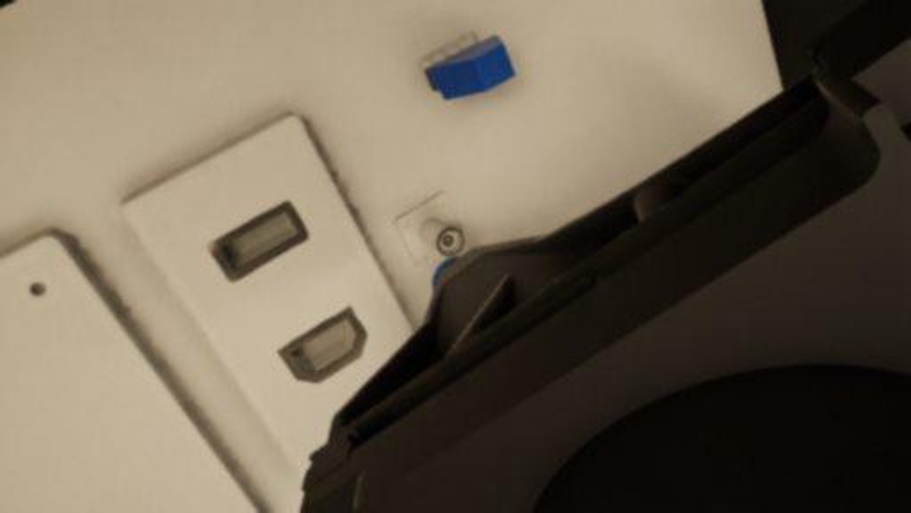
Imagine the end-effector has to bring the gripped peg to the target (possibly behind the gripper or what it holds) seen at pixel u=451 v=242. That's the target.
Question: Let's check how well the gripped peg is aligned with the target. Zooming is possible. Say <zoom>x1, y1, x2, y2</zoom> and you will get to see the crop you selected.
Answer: <zoom>340, 190, 520, 370</zoom>
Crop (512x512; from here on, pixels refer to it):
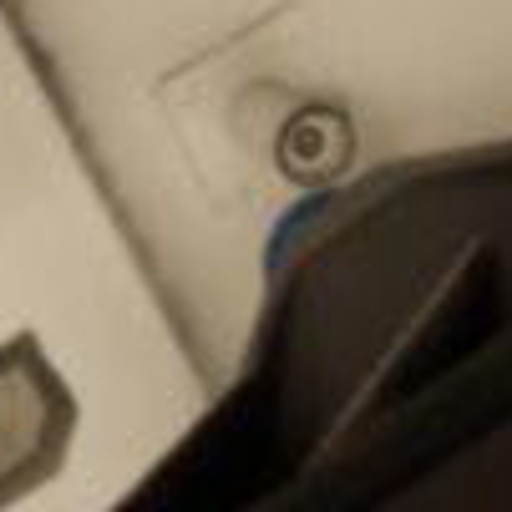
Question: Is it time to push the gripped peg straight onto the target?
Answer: Not yet. Swing the gripped peg's tail end 5° right, pivoting on its leading end. Shift the gripped peg 3.9 mm right and 7.5 mm up in the image. Then slide it straight on.
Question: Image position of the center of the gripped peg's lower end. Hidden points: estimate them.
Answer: [335, 260]
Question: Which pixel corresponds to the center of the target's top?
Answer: [317, 147]
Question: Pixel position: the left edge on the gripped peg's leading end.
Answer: [260, 268]
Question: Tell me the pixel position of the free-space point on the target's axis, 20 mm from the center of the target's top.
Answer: [401, 196]
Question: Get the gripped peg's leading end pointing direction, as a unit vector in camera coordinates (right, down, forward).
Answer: [-0.31, -0.23, 0.92]
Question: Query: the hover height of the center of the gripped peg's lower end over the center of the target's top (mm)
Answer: 13.5
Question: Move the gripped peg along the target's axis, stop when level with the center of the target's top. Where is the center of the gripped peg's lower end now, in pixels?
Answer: [281, 223]
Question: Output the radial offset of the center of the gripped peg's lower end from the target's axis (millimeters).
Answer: 8.4
